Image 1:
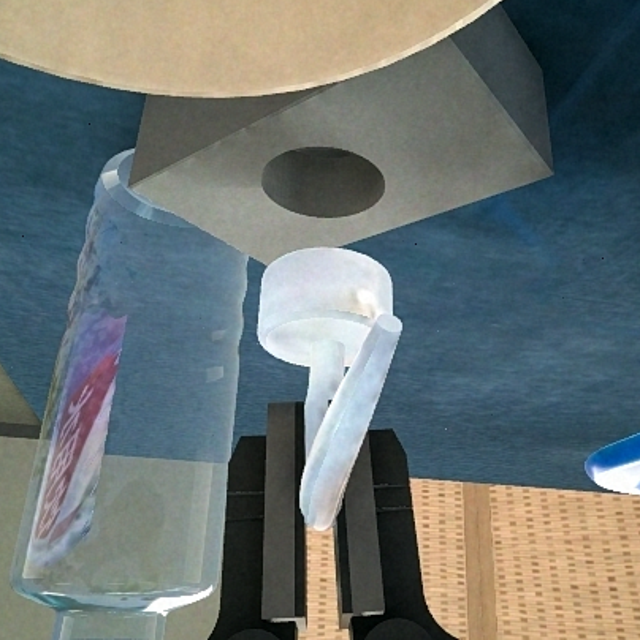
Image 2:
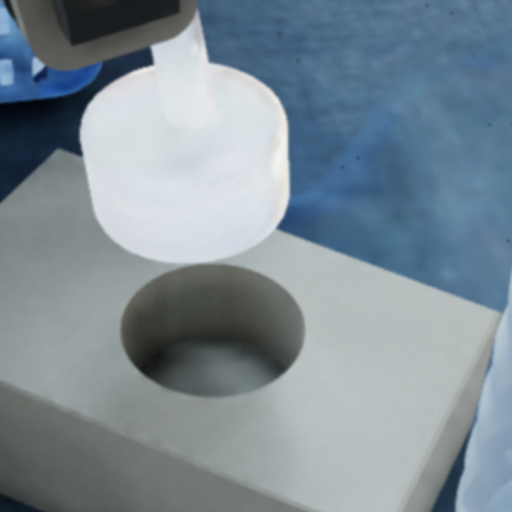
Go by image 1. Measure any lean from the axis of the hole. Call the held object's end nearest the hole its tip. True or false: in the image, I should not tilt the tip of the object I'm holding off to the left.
True

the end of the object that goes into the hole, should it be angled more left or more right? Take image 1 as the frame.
right

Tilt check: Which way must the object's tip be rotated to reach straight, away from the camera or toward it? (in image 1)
The tip must be rotated 4° toward the camera.

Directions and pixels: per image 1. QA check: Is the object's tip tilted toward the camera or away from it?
The tip is tilted 4° away from the camera.

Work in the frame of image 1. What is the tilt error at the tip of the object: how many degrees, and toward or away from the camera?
4° away from the camera

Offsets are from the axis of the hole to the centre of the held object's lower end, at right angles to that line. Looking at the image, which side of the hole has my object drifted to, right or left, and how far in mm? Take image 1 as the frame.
Right, 2.3 mm

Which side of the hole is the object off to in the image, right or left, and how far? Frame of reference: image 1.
Right, 2.3 mm

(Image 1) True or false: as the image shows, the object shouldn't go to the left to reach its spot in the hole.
False

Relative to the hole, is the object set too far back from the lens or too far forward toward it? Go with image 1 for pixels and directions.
Too far forward toward the lens, 2.7 mm.
